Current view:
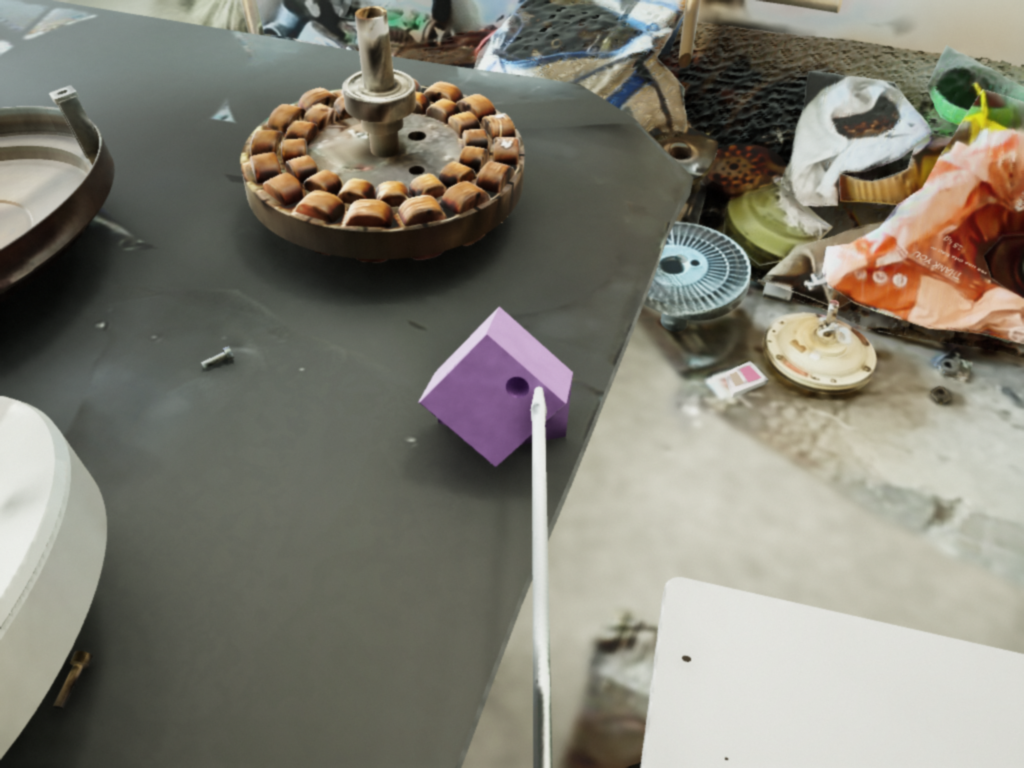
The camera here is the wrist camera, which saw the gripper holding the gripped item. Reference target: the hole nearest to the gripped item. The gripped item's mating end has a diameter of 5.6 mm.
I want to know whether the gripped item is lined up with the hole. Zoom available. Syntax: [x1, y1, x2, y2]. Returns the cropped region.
[480, 340, 600, 460]
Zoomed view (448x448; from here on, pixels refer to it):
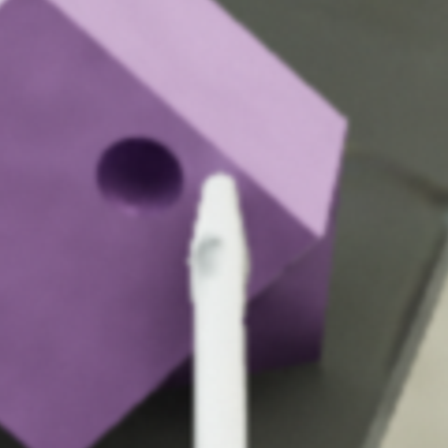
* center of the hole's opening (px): [139, 177]
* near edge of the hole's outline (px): [151, 139]
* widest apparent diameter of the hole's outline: 89 px
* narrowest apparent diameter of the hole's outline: 78 px
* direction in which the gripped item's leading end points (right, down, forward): [0.02, -0.61, 0.79]
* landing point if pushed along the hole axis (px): [221, 181]

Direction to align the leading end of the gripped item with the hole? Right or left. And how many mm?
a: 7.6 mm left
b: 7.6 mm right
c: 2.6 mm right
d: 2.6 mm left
a

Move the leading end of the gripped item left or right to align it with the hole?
left

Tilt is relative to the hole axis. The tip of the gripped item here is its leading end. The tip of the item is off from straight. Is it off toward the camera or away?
toward

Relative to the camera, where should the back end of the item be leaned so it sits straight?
Toward the camera

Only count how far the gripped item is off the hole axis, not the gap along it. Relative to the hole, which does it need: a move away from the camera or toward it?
away

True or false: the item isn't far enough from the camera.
True

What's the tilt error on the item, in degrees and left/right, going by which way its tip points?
10.6° left

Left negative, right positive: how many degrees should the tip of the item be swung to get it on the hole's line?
10.6°
